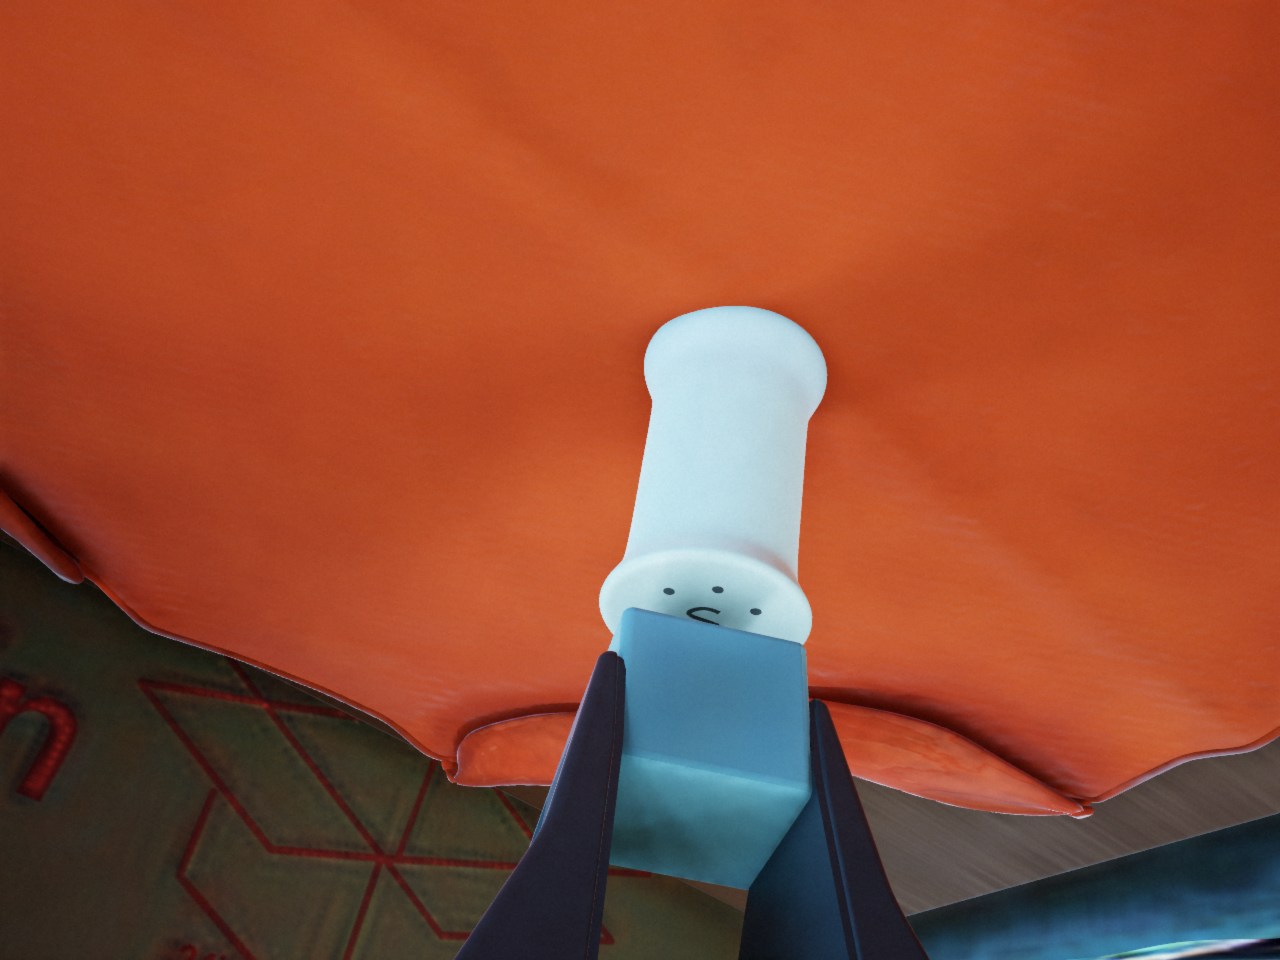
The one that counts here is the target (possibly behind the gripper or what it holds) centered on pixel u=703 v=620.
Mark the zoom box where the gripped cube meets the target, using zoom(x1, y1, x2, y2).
zoom(410, 390, 980, 960)
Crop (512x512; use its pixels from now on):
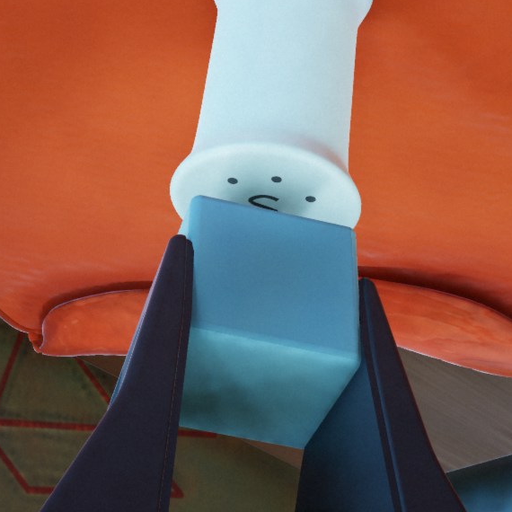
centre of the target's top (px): (263,207)
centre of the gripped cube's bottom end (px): (253,257)
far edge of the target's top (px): (257,257)
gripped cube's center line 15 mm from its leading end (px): (250,344)
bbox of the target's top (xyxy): [170, 148, 360, 258]
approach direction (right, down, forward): [0.14, -0.76, 0.64]
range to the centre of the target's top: 17.9 cm
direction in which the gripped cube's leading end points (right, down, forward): [0.05, -0.68, 0.73]
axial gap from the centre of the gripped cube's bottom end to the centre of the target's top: 10.2 mm
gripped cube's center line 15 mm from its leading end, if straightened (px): (240,350)
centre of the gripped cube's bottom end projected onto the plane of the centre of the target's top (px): (260,199)
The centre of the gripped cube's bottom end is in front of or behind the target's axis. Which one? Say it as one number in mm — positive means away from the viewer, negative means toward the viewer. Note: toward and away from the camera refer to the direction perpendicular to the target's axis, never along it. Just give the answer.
-2.0
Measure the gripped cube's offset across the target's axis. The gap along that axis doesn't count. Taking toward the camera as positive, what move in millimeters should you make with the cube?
-2.0 mm
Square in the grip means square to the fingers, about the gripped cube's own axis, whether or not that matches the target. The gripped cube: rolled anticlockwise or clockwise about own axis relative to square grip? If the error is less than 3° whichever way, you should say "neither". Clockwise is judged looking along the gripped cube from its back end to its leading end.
neither
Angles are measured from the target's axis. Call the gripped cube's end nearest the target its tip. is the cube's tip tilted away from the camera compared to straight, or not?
yes
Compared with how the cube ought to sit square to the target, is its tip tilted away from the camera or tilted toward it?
Away from the camera
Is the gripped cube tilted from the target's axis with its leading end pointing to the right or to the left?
left
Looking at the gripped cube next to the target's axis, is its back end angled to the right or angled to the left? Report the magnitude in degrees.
5° right
